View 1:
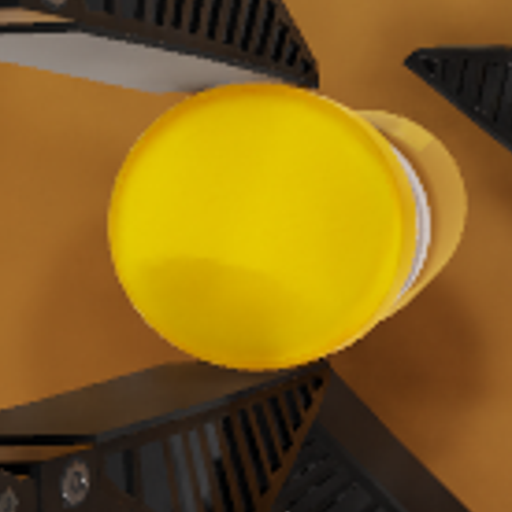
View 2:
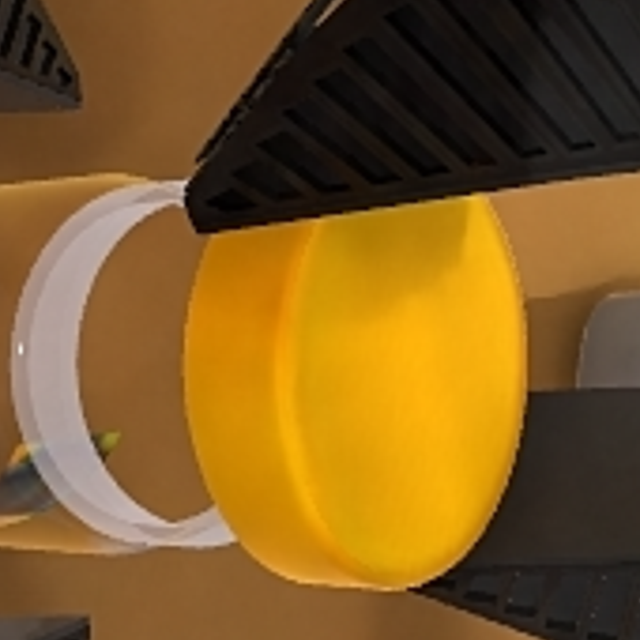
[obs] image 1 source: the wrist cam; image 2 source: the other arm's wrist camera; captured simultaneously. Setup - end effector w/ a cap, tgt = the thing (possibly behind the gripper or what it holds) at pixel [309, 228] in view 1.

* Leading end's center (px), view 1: [279, 226]
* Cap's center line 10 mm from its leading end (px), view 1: [258, 226]
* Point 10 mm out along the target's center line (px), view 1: [296, 233]
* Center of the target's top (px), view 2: [213, 362]
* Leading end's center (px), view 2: [326, 362]
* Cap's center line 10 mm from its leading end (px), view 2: [407, 362]
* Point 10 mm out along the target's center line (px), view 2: [281, 361]
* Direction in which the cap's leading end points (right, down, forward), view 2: [-0.90, 0.01, 0.43]
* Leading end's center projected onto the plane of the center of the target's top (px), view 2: [229, 363]
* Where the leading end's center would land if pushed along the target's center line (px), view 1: [299, 219]
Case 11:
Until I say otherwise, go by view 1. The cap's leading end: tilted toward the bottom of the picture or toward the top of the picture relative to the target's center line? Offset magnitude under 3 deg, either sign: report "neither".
Down
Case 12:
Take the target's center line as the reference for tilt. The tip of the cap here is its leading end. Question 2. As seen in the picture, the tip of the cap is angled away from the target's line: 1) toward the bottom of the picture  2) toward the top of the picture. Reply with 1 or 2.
1
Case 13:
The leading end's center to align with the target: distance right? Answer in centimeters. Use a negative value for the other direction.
0.17
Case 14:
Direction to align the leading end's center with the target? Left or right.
Right
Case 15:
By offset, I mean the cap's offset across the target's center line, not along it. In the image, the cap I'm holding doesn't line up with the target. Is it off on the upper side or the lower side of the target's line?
upper
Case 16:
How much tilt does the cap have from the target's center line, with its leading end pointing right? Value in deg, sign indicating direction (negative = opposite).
4
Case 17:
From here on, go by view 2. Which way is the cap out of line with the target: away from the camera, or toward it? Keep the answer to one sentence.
It is out of line away from the camera.
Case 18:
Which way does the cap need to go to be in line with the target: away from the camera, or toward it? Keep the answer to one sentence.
It needs to go toward the camera.
